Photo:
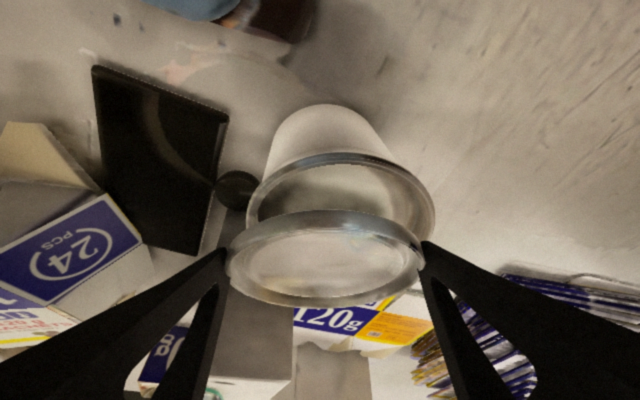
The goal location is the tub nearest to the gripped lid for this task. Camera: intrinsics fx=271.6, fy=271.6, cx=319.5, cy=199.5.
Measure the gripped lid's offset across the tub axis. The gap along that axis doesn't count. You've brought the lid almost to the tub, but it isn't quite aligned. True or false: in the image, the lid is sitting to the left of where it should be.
True
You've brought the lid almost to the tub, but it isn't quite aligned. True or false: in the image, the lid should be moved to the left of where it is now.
False
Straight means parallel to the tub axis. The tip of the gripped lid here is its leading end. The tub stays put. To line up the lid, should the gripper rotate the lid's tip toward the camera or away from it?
Rotate the tip 10° away from the camera.
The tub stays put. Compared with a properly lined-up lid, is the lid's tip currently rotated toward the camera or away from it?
The tip is rotated 10° toward the camera.
